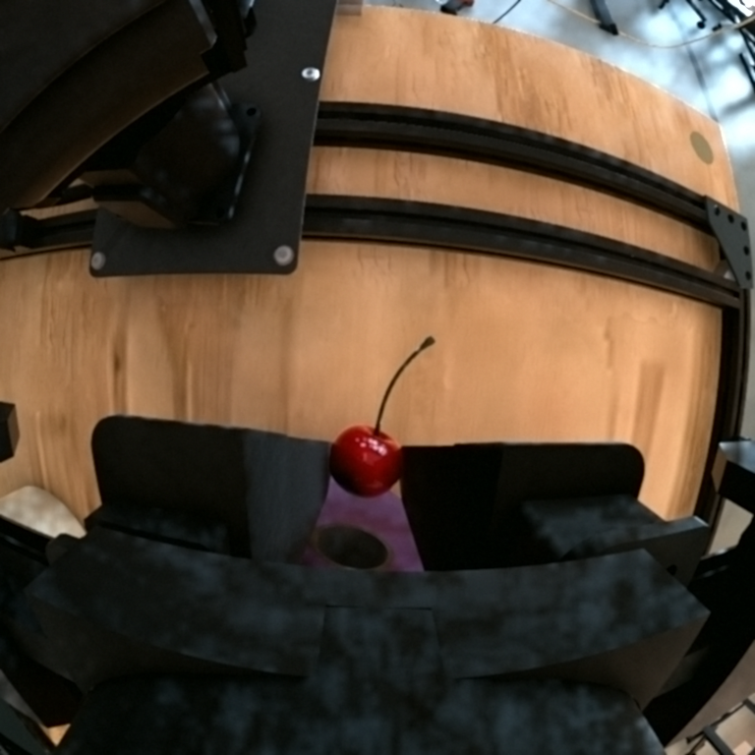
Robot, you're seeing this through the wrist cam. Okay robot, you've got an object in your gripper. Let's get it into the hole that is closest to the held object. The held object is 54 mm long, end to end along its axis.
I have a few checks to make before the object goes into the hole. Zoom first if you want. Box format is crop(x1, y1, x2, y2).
crop(90, 250, 520, 680)
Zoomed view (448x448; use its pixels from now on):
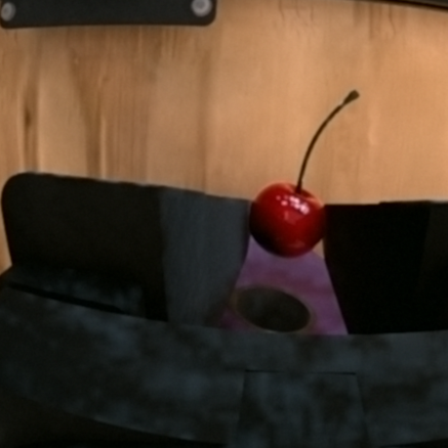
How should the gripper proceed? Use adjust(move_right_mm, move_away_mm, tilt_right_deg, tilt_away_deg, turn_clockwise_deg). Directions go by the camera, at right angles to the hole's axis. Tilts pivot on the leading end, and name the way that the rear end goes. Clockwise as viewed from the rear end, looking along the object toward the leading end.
adjust(4.0, -3.6, -11, 1, 0)
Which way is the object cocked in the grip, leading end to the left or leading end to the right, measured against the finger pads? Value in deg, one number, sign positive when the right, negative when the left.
-20
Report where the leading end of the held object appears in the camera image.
[273, 249]
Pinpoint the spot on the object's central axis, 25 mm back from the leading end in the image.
[306, 177]
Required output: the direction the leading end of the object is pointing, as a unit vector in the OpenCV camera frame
[-0.41, 0.91, 0.09]
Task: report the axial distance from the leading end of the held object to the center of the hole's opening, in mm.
18.4 mm
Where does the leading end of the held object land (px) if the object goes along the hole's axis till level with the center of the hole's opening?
[261, 300]
